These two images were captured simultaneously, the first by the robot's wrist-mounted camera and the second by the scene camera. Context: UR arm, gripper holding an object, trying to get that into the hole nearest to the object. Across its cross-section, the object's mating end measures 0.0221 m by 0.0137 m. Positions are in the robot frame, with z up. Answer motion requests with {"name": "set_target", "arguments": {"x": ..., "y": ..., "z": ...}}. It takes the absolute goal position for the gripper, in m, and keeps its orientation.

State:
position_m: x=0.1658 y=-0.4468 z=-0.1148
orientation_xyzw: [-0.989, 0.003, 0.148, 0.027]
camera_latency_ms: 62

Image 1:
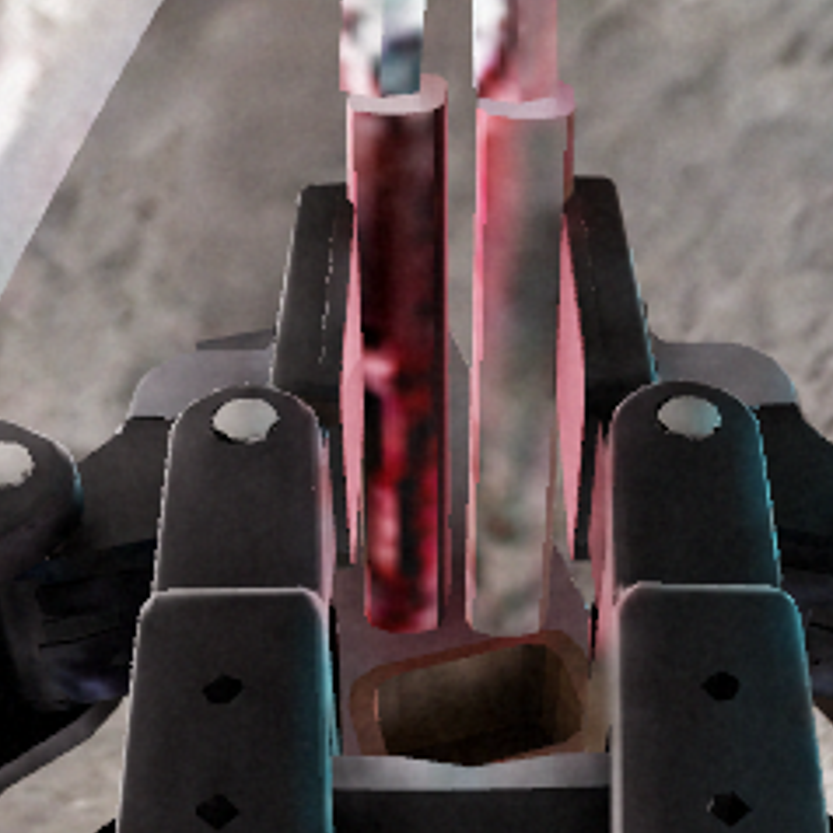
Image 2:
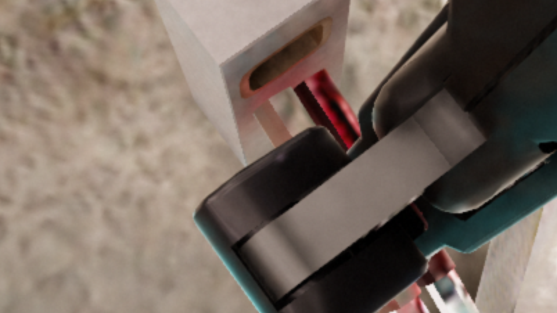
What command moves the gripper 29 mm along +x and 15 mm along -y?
{"name": "set_target", "arguments": {"x": 0.1948, "y": -0.4618, "z": -0.1148}}
